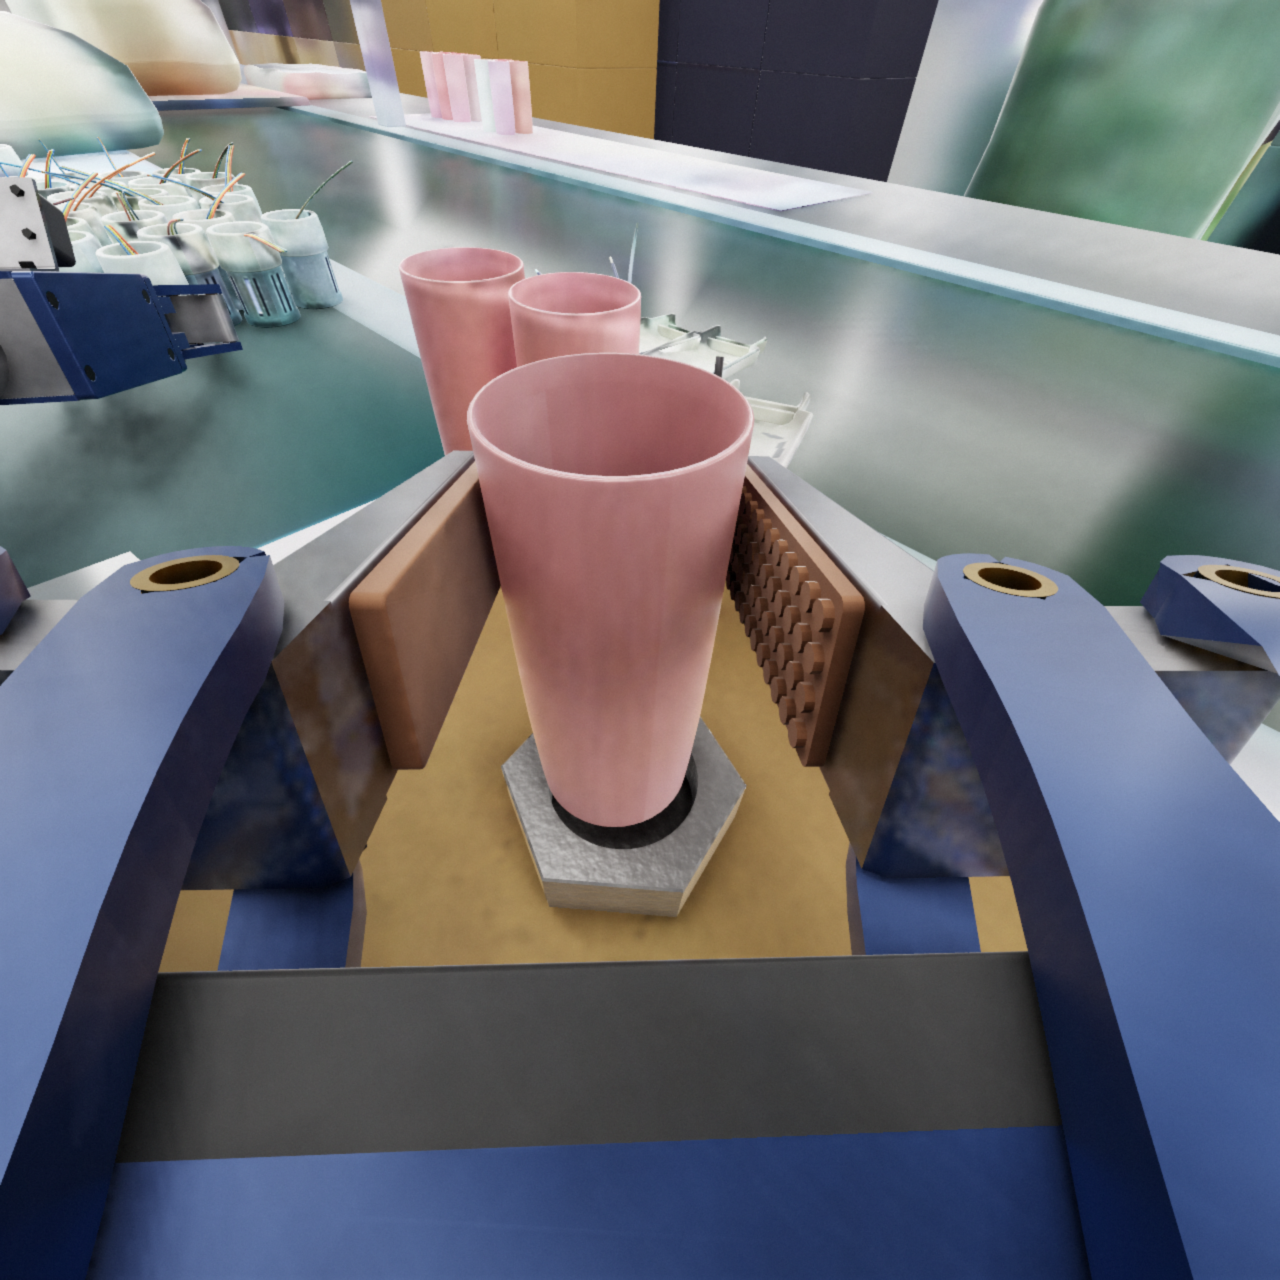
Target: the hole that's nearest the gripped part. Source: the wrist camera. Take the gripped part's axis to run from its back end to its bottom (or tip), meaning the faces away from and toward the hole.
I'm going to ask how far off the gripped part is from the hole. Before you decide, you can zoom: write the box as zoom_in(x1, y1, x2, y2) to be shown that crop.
zoom_in(350, 380, 960, 990)
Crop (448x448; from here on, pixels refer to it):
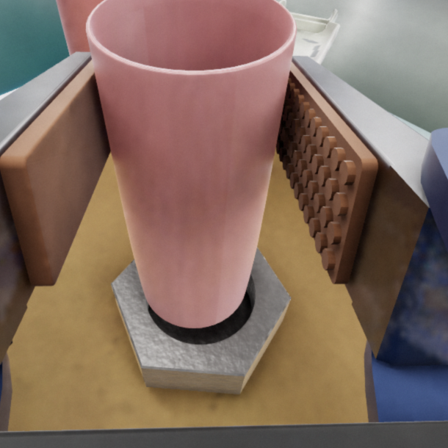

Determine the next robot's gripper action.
Shift the gripped part 2 mm to the right and 4 mm toward the viewer. Then slide it straight in.

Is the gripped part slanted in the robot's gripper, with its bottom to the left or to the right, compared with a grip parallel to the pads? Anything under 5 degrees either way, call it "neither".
neither

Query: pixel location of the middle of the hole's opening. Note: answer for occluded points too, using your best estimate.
[200, 290]

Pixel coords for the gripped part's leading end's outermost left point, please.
[143, 279]

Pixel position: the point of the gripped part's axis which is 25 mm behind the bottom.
[194, 237]

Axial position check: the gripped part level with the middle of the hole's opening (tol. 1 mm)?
Yes

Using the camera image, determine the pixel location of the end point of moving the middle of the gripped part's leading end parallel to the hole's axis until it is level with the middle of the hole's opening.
[195, 280]
